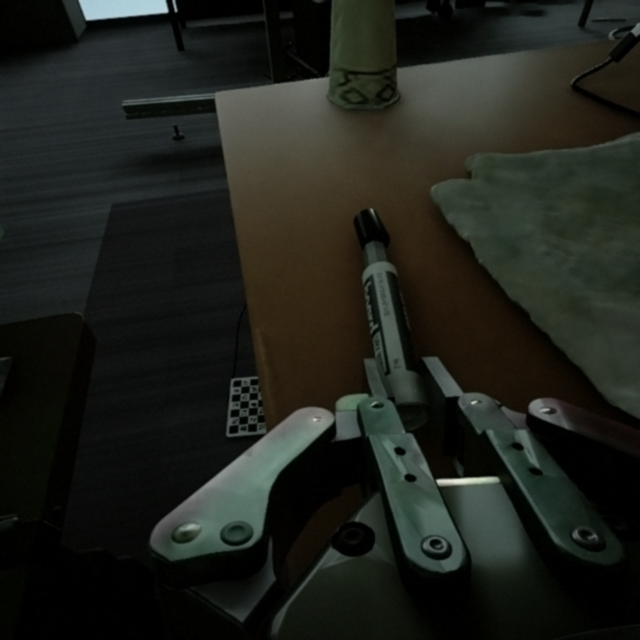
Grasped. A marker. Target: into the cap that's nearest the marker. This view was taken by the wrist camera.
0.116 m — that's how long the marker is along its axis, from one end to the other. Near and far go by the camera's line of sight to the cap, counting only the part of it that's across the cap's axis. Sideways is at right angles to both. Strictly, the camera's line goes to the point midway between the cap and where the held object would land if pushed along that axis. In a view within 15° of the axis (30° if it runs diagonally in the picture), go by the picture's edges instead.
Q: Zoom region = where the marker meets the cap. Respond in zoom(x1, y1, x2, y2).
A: zoom(320, 210, 420, 310)
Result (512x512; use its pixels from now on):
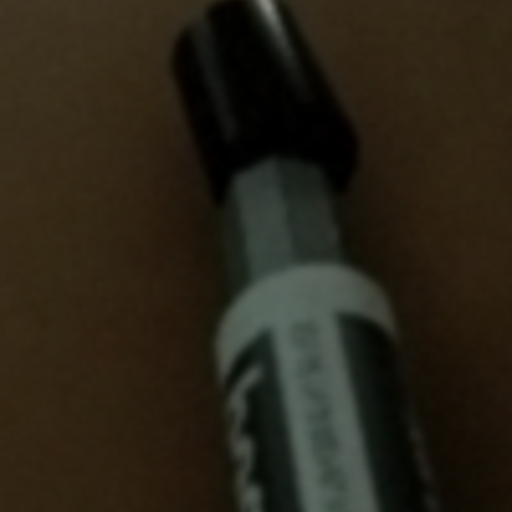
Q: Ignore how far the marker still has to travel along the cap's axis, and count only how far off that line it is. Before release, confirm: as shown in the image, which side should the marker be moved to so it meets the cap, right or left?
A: Right
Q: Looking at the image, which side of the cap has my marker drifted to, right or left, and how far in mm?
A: Left, 2.2 mm
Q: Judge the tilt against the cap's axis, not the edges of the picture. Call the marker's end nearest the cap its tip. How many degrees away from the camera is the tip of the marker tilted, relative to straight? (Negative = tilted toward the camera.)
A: 8.6°
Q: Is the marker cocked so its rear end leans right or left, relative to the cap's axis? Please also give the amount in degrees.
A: Left, 6.1 degrees
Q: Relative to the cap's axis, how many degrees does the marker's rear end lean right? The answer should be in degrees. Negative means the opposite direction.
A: -6.1
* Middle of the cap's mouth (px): [286, 172]
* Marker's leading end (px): [279, 207]
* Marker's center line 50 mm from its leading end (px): [333, 487]
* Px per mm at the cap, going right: 8.9
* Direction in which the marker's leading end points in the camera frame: [-0.01, -0.66, 0.75]
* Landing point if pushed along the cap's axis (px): [271, 187]
